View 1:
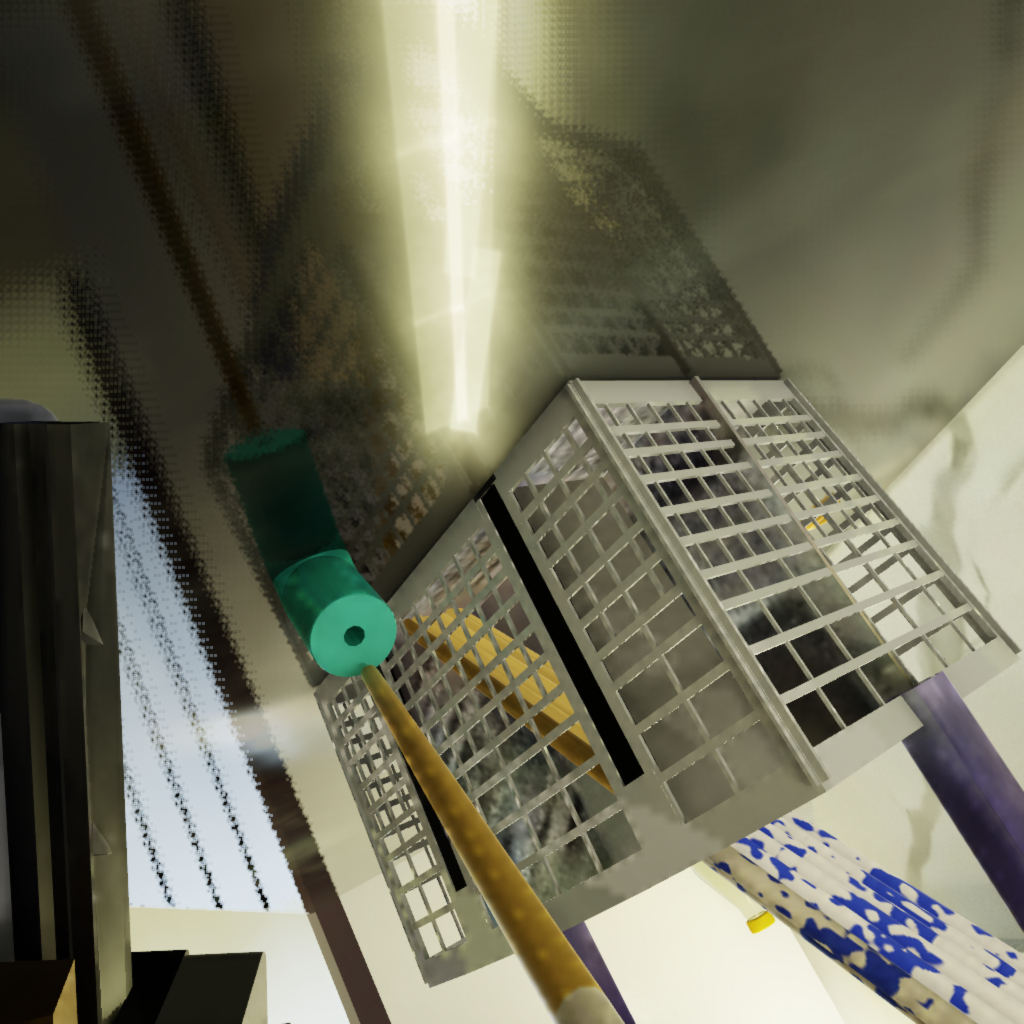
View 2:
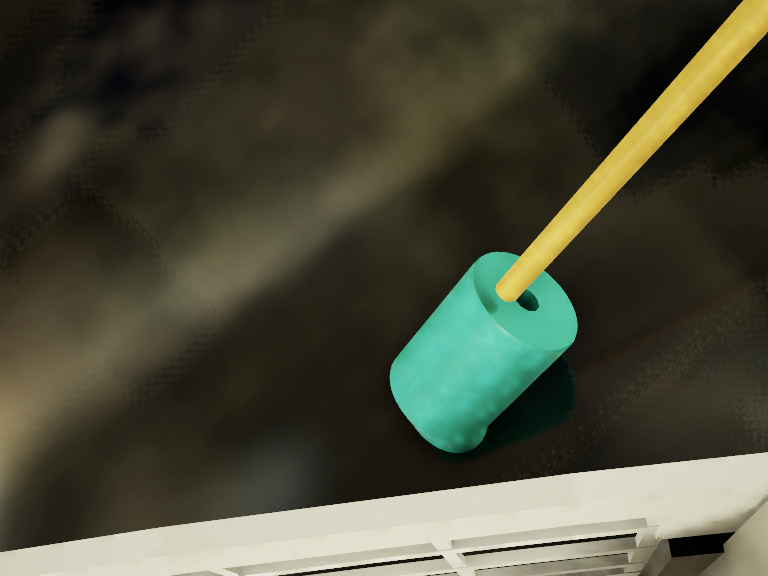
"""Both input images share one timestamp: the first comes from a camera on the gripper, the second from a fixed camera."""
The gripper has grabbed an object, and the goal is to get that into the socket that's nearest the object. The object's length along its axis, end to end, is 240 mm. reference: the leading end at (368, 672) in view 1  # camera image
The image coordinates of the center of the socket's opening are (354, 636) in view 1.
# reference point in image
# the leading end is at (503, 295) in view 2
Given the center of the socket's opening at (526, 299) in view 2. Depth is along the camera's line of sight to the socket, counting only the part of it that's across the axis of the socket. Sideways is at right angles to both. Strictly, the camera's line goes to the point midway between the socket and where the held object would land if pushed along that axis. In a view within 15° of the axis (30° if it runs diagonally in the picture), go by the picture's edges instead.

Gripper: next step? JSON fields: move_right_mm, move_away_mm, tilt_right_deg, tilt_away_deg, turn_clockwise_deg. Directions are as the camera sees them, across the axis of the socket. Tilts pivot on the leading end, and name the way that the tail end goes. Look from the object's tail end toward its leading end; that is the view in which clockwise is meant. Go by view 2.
{"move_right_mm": 3.7, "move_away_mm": 9.4, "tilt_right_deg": 0, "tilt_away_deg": -11, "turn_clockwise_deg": 0}
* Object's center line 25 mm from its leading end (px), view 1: (386, 700)
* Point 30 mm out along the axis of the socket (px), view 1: (388, 682)
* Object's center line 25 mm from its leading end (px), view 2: (592, 196)
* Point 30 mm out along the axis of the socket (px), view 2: (622, 194)
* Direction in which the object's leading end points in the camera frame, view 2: [-0.55, 0.68, 0.49]
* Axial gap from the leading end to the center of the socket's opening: 4 mm
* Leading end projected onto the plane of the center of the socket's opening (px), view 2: (492, 307)
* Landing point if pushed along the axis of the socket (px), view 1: (364, 666)
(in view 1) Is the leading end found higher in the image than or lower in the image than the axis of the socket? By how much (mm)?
10 mm lower
